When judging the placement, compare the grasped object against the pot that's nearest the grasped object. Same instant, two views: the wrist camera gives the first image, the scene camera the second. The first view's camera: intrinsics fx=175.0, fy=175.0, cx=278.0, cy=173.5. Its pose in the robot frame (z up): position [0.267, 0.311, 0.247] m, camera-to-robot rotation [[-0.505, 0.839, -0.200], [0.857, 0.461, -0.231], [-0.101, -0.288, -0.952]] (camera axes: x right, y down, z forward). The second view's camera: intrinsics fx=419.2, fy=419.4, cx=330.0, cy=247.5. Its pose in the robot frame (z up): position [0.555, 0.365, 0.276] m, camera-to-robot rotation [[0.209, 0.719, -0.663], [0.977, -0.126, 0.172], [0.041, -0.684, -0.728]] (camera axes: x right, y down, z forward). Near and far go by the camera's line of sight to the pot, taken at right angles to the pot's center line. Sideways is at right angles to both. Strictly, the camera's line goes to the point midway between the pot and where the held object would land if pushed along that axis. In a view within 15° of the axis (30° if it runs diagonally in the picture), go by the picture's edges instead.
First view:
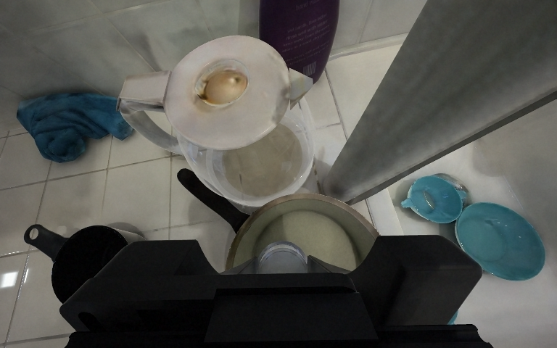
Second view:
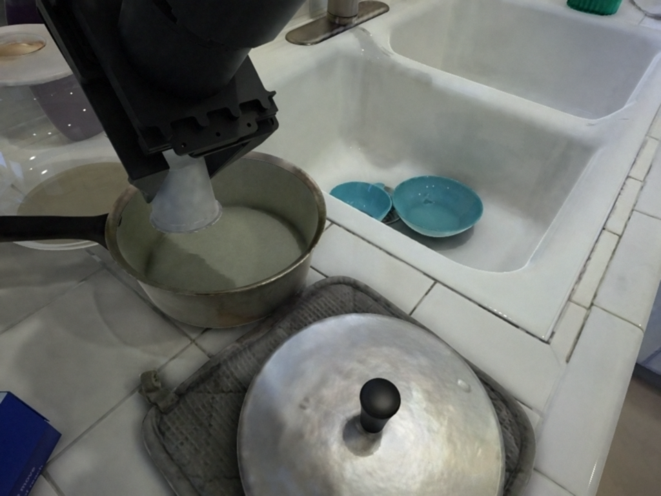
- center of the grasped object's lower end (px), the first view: (282, 270)
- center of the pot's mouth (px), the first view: (307, 278)
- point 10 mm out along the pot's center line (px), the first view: (308, 281)
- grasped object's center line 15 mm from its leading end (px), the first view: (282, 271)
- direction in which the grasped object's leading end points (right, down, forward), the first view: [0.02, 0.40, 0.92]
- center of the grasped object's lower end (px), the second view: (186, 213)
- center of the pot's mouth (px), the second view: (220, 210)
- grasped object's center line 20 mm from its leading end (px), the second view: (181, 190)
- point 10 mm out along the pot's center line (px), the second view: (218, 200)
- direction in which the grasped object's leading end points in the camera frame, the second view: [-0.02, 0.78, 0.62]
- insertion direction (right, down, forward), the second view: [-0.04, 0.68, 0.73]
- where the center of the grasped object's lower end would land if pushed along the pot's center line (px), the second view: (188, 218)
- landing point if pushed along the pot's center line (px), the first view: (283, 268)
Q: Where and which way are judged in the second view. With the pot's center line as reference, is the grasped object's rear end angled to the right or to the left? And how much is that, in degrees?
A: 2 degrees right
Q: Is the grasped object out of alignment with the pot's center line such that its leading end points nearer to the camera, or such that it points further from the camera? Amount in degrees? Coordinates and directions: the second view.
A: 8 degrees nearer
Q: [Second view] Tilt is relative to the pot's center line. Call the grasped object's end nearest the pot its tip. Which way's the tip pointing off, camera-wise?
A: Toward the camera.
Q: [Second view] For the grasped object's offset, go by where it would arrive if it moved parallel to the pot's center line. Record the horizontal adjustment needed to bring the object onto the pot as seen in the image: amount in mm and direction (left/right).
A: 24 mm right
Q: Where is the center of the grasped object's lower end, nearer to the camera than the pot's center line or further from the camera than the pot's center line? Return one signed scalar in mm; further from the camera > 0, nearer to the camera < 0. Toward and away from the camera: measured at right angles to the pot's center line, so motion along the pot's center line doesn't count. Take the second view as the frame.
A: -2
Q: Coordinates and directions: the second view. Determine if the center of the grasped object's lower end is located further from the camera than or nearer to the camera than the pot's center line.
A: nearer
